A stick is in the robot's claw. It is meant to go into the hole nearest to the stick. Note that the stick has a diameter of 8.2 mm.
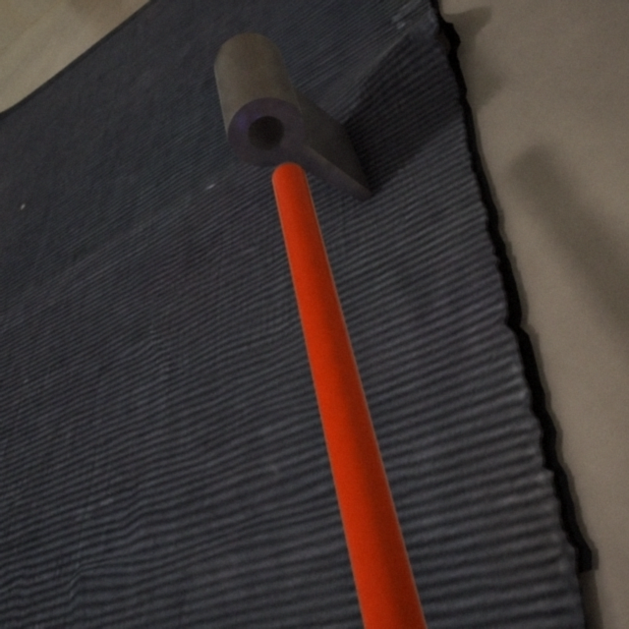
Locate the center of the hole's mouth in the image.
(266, 133)
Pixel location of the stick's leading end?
(288, 176)
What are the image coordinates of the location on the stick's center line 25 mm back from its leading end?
(303, 241)
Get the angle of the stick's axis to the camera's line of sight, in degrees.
34.1
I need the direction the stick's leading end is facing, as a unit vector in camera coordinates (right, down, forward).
[-0.16, -0.69, 0.71]
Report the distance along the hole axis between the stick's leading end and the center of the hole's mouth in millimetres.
28 mm
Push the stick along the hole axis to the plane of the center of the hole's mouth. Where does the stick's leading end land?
(271, 117)
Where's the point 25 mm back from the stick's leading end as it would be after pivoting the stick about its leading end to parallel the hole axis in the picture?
(307, 241)
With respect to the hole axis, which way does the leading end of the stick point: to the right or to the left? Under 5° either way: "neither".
neither
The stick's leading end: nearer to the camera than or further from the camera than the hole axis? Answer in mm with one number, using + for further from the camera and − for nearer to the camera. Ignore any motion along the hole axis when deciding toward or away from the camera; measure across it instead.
-4
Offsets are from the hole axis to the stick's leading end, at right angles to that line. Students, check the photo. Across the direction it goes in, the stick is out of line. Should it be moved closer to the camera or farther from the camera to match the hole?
Farther
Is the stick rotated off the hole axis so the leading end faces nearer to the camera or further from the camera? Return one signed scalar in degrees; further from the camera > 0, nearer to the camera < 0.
0.7
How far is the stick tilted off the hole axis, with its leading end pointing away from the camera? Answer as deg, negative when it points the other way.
0.7
